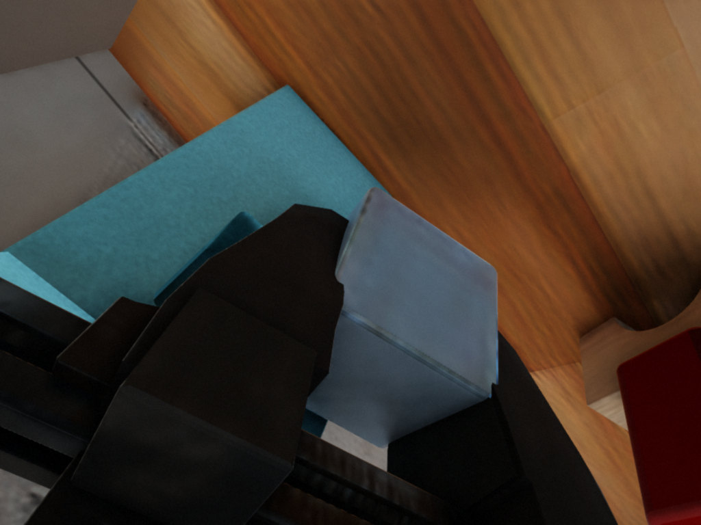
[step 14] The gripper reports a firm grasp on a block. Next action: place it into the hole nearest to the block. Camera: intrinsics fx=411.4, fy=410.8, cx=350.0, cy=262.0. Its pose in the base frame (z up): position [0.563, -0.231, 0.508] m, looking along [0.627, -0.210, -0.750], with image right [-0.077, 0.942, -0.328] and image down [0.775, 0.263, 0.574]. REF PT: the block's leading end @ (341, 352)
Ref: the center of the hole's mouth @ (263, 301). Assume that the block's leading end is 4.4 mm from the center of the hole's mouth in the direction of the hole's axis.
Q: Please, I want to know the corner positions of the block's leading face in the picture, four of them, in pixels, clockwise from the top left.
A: (304, 269), (409, 333), (385, 453), (248, 379)

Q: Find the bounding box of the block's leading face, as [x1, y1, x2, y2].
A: [248, 269, 409, 453]

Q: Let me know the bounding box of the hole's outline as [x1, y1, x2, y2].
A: [146, 208, 343, 413]

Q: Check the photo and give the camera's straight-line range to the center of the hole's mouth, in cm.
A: 8.7 cm

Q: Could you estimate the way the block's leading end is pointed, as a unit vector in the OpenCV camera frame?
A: [-0.50, 0.54, 0.68]

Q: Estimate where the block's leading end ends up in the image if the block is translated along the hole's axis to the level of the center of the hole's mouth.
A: (328, 359)

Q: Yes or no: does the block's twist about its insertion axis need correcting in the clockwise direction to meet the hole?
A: Yes

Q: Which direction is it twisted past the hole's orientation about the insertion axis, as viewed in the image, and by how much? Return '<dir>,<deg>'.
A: counterclockwise,6

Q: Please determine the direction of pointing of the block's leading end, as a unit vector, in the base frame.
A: [0.88, -0.47, -0.03]

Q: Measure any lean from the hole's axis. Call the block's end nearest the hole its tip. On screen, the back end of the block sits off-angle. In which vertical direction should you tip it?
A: Down

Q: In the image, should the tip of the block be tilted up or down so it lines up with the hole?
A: up

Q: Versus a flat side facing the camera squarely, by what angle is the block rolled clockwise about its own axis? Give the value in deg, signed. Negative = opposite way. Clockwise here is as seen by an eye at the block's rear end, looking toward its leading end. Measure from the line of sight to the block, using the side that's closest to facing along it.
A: -27

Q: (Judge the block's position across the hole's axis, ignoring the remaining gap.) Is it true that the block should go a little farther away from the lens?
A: No

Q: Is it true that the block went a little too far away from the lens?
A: Yes

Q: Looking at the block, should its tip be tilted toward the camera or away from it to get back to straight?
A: toward

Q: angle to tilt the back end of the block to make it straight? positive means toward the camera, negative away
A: -6°

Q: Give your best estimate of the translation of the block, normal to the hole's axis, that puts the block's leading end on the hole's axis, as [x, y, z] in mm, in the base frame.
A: [-11.9, -14.9, 0.2]

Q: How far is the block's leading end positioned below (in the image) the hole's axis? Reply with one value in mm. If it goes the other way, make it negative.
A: 17.6
